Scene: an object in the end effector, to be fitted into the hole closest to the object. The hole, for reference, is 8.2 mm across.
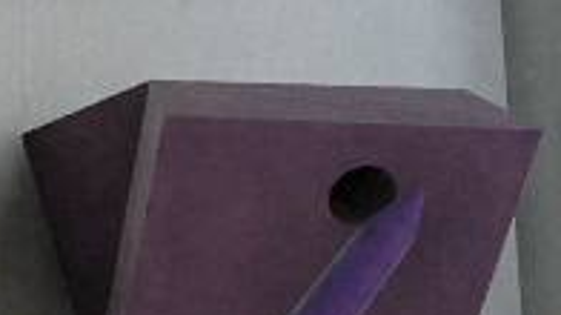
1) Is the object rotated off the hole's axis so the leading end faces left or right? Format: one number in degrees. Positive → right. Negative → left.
23.3
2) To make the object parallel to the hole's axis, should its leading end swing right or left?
left
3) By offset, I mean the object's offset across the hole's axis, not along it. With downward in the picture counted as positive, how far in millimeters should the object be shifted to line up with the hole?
+3.2 mm
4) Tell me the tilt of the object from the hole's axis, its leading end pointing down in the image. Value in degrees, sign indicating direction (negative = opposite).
-13.2
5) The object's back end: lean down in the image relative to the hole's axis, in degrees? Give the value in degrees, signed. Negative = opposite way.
13.2
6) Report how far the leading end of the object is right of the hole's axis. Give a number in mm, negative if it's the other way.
3.2
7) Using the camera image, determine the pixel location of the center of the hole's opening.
[362, 195]
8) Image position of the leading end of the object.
[417, 193]
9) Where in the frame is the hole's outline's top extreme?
[371, 165]
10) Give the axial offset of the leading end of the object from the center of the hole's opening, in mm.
12.4 mm
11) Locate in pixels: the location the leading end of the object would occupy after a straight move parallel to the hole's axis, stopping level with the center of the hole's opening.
[395, 174]
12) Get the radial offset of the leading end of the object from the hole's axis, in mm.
4.5 mm
